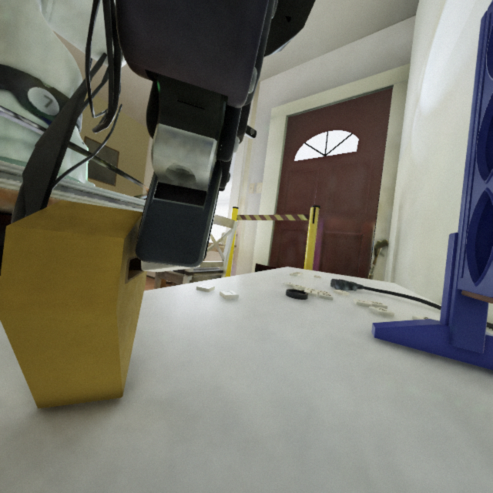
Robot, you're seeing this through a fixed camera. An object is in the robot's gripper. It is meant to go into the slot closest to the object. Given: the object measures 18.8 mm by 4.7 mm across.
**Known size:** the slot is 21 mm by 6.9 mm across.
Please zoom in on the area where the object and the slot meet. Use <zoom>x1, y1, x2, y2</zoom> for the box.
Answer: <zoom>100, 220, 200, 320</zoom>
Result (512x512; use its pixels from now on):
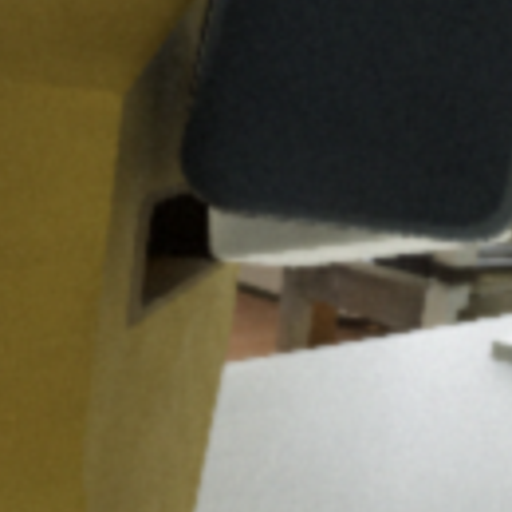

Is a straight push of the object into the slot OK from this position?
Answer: No. Swing the object's back end 11.0 deg down in the image and 7.7 deg away from the camera, pivoting on its leading end. Turn it 11.3 deg counterclockwise, as seen from its back end. Then push it straight in.

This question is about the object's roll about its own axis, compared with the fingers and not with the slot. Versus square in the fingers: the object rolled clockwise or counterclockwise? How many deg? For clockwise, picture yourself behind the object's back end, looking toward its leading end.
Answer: 9.7 deg clockwise

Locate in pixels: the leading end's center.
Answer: (251, 233)

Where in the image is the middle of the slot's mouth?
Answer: (191, 235)

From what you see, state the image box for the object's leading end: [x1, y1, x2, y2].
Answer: [200, 189, 290, 268]

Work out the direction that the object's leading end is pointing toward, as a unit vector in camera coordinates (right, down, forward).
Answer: [-0.98, 0.10, -0.20]

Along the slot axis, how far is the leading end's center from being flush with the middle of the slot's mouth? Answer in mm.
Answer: 4.0 mm

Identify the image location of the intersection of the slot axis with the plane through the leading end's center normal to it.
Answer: (251, 239)
